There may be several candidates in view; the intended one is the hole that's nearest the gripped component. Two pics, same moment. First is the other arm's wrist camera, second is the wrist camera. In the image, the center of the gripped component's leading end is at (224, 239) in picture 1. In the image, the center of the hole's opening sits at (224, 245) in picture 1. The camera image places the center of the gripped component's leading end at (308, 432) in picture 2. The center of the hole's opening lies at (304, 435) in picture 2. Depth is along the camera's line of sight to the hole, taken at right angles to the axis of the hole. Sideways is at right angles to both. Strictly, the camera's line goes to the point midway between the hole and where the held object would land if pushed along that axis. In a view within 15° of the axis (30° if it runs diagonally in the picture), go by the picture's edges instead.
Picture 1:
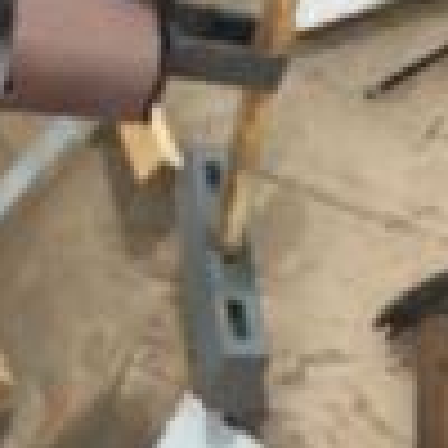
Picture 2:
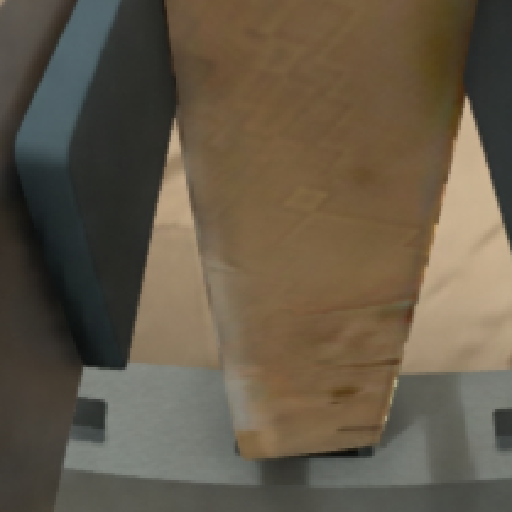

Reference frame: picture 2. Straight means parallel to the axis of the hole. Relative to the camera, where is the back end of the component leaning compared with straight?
Toward the camera

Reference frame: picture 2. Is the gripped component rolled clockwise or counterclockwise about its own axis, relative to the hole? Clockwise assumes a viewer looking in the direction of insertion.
Counterclockwise

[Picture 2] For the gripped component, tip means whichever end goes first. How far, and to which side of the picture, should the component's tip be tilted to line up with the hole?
4° to the left

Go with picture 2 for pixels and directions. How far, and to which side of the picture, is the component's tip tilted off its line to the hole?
4° to the right

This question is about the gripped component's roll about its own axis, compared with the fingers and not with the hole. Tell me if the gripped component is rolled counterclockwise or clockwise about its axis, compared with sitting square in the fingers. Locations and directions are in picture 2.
Counterclockwise
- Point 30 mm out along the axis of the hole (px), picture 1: (238, 210)
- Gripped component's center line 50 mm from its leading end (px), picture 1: (238, 174)
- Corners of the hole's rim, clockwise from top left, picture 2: (235, 411), (370, 414), (373, 457), (233, 454)
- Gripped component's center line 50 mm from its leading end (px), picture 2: (309, 350)
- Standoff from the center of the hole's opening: 5.5 mm
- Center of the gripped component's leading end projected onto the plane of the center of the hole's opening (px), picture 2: (305, 441)
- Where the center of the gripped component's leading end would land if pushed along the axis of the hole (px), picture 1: (222, 245)
